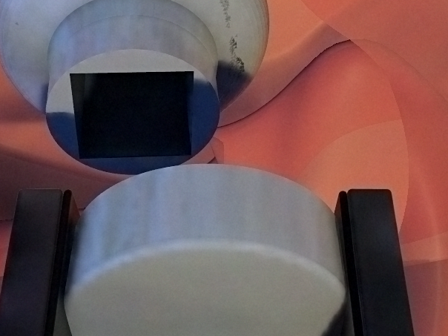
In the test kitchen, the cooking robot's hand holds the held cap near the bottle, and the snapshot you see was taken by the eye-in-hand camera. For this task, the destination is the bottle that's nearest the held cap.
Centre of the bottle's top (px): (134, 117)
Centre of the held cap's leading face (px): (208, 249)
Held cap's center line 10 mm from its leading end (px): (207, 311)
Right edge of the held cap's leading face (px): (341, 250)
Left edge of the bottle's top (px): (45, 121)
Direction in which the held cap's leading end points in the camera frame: [-0.01, -0.71, 0.71]
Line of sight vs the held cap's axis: 57°
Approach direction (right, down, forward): [-0.10, -0.67, 0.73]
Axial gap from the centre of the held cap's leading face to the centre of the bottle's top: 31.3 mm
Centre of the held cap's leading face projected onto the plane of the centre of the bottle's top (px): (195, 106)
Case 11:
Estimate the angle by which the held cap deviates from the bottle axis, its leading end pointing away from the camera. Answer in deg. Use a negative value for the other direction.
-3
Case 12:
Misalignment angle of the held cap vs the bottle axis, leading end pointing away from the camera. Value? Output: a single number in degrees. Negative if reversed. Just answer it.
-3
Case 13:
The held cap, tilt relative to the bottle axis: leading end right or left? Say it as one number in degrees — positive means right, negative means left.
5
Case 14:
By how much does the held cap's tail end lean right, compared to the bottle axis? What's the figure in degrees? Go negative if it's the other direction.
-5
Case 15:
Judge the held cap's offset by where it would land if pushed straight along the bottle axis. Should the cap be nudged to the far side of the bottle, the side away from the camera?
Yes
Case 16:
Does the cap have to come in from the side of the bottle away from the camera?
No
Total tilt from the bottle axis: 5°
